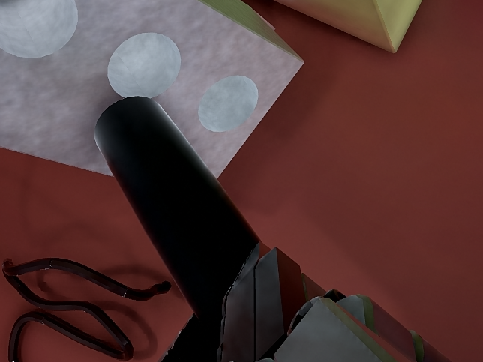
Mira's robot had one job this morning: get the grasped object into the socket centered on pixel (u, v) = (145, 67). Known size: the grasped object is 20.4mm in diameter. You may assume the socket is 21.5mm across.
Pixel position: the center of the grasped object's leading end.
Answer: (129, 126)
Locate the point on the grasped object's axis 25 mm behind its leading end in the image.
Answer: (168, 184)
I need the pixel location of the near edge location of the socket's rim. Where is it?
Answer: (127, 38)
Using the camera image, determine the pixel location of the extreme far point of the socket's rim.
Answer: (160, 93)
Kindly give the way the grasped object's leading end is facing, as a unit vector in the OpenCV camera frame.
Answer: [-0.51, -0.64, 0.57]
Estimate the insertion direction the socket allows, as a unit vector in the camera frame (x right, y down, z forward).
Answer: [-0.49, -0.65, 0.58]
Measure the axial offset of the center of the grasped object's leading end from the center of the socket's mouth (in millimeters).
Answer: 17.2
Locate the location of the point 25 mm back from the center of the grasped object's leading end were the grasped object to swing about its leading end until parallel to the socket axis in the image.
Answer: (166, 186)
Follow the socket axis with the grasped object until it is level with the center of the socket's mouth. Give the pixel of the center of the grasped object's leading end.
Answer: (108, 91)
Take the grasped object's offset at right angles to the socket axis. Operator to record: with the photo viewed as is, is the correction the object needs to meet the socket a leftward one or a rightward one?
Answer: Rightward
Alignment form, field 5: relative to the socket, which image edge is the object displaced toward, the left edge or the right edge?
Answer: Left edge
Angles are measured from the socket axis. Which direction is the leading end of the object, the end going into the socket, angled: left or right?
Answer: left
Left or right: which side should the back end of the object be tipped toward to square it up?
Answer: Left
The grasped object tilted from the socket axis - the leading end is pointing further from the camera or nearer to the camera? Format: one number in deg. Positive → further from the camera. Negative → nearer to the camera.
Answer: 0.0
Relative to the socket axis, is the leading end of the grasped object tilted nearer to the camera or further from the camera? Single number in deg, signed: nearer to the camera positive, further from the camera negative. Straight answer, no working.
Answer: 0.0
